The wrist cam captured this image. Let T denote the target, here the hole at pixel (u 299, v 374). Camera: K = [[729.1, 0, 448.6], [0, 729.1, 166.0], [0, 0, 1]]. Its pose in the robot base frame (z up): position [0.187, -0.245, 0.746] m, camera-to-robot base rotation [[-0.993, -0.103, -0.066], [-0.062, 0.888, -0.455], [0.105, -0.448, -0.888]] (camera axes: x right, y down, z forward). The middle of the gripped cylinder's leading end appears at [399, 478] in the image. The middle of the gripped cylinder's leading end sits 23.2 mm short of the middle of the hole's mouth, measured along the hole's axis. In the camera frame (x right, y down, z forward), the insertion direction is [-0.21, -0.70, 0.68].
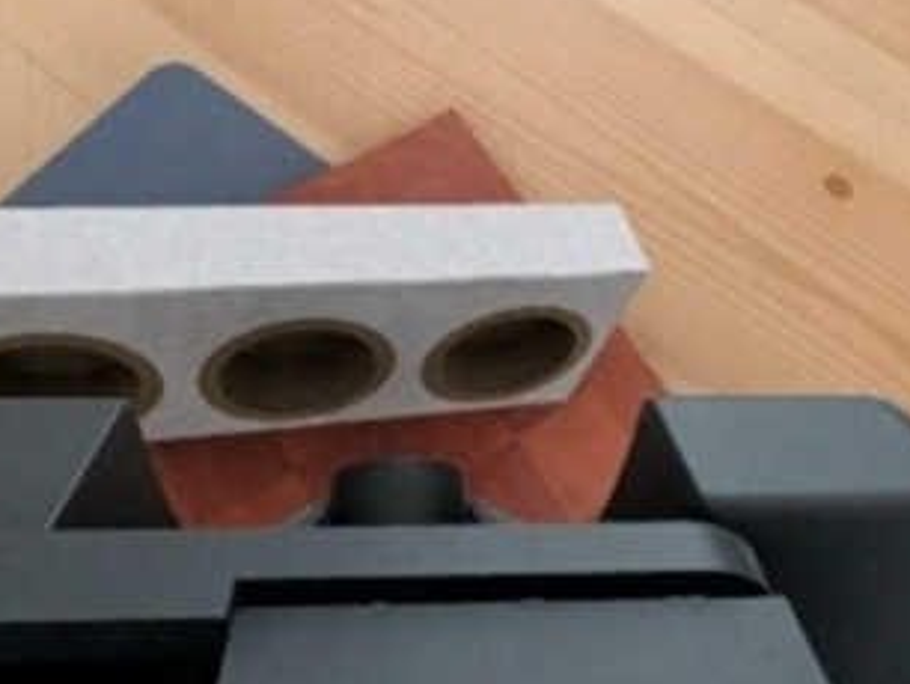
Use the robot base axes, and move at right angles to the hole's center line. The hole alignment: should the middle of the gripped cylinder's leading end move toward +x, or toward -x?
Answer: +x
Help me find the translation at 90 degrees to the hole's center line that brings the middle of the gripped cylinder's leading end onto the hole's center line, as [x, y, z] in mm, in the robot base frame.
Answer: [18.3, 1.9, 8.4]
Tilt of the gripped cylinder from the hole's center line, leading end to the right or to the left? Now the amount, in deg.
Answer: 10° right
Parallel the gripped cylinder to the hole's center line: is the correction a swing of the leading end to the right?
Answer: No
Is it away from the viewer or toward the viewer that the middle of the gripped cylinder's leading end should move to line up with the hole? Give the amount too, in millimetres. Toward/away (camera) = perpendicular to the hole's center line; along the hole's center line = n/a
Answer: 8.8 mm toward
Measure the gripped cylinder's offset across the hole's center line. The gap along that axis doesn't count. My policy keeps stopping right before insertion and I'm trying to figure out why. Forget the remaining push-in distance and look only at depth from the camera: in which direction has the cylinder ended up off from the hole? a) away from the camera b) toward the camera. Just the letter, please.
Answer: a
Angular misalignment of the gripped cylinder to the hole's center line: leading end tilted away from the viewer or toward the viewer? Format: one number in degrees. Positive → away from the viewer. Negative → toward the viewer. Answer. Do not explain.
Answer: -6
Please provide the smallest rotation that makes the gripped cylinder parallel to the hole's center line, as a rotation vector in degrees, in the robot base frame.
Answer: [7, -2, 10]
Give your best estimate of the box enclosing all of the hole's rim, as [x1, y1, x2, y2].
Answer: [217, 329, 377, 413]
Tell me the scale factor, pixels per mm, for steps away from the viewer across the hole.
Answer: 2.3
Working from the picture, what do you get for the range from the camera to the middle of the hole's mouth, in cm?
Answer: 17.0 cm
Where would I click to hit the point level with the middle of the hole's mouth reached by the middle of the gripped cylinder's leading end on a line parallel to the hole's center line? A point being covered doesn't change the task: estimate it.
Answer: [382, 379]
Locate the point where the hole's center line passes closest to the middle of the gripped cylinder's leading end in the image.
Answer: [308, 478]
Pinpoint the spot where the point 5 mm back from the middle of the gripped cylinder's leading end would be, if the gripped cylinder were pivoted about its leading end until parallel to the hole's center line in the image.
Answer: [403, 501]
